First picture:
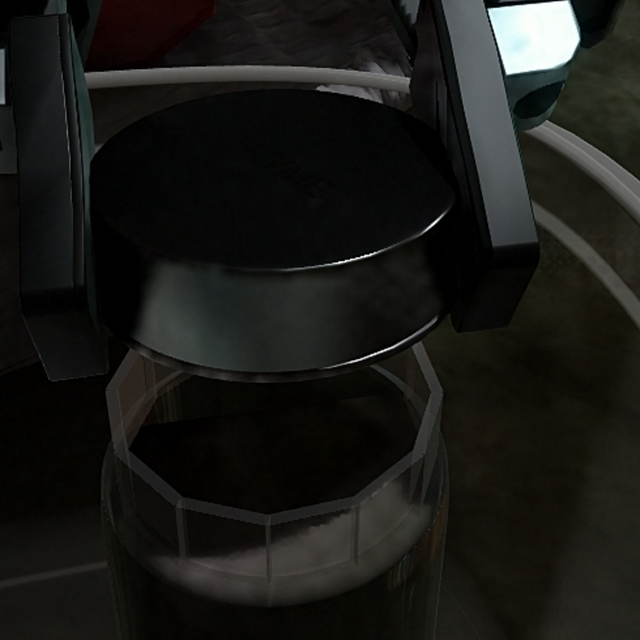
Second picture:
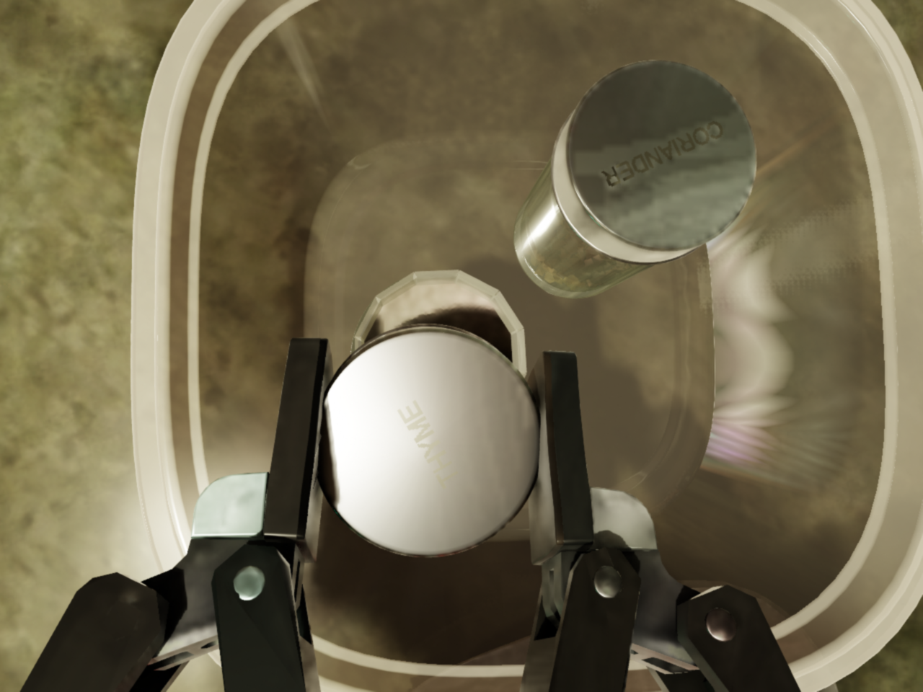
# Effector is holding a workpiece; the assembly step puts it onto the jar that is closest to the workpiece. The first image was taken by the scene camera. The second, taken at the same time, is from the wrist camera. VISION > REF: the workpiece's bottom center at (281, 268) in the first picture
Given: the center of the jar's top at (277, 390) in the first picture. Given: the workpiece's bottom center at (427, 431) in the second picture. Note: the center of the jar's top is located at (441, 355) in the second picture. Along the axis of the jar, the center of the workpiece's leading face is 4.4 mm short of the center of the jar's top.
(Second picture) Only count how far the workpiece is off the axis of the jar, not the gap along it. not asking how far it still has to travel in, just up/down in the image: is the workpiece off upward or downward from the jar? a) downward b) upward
a
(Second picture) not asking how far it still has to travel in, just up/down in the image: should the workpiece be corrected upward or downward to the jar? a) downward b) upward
b
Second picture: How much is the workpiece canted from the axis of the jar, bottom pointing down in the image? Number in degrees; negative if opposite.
-7
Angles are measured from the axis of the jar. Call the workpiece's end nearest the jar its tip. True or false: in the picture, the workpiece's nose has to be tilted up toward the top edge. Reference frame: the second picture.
False
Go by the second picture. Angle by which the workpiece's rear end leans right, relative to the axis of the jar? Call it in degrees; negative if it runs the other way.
0
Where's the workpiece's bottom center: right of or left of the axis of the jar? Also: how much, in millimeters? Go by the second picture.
3.0 mm left
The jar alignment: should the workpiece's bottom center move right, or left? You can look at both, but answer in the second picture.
Right
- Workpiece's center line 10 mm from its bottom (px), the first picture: (278, 197)
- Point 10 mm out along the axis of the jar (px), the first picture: (276, 326)
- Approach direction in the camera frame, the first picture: [-0.09, 0.79, 0.61]
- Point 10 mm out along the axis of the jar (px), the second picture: (443, 352)
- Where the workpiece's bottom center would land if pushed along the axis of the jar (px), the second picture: (426, 430)
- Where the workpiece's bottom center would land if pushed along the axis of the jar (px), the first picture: (281, 295)
